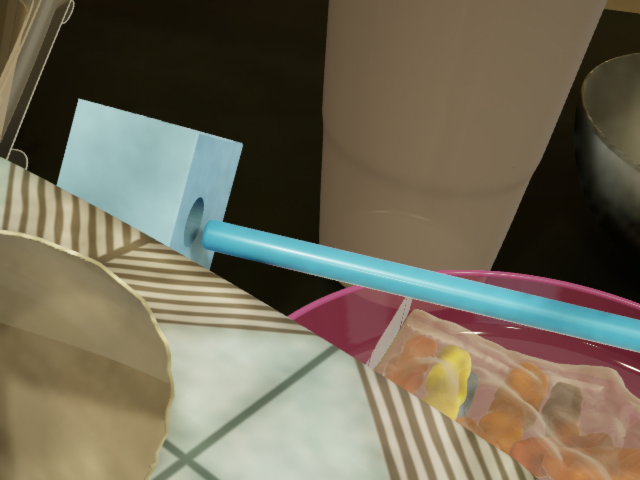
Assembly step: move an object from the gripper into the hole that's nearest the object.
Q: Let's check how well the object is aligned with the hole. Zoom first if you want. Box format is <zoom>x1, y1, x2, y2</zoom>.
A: <zoom>140, 140, 300, 300</zoom>
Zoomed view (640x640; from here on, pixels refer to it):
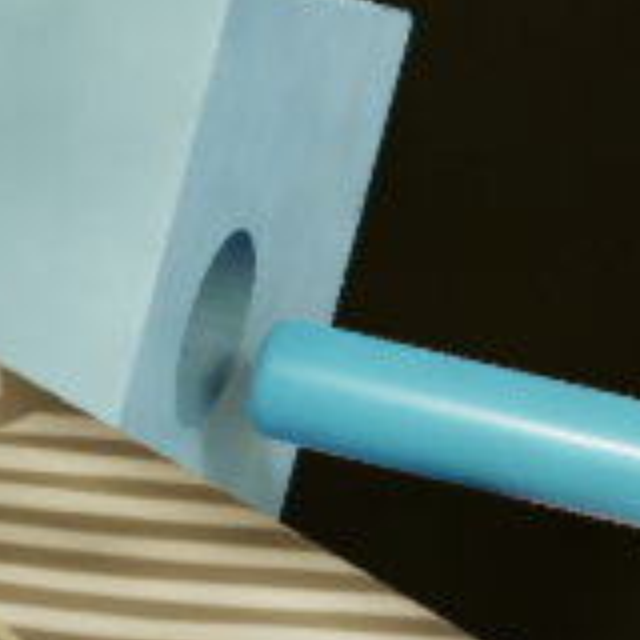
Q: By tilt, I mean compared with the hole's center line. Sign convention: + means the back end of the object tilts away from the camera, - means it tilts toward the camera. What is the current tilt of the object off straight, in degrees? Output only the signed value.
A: +4.1
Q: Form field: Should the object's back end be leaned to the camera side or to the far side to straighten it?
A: The back end should be leaned 4.1° to the camera side.
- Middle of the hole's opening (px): [215, 329]
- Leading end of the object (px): [259, 373]
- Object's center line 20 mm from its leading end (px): [589, 451]
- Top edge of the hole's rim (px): [245, 229]
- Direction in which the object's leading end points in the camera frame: [-0.97, -0.23, 0.08]
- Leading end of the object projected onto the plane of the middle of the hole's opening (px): [212, 360]
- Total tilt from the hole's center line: 5.1 degrees
